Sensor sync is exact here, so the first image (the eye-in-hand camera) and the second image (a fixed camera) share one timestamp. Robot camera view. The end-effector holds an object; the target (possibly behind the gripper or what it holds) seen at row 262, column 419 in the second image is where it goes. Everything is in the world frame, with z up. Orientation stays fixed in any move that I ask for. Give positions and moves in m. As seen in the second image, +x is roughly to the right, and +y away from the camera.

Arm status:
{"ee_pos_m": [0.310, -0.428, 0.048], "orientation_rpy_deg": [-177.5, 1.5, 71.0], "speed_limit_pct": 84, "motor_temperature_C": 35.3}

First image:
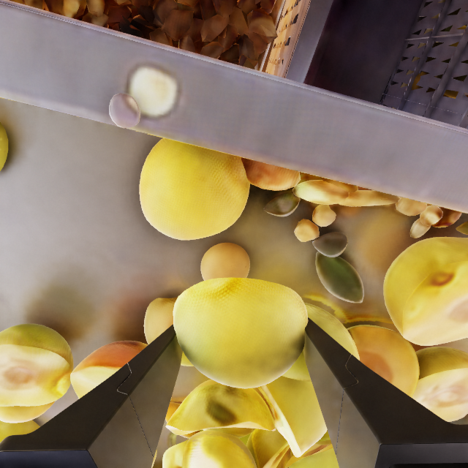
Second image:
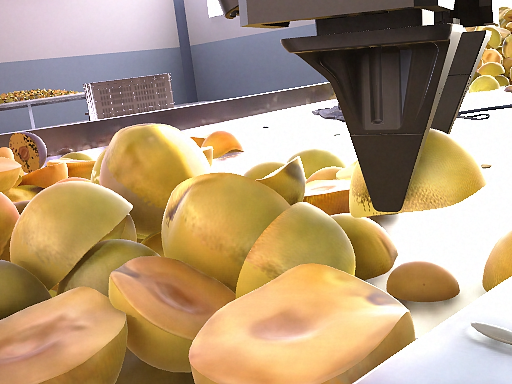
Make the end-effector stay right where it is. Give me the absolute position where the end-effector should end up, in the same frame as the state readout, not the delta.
[0.310, -0.428, 0.048]
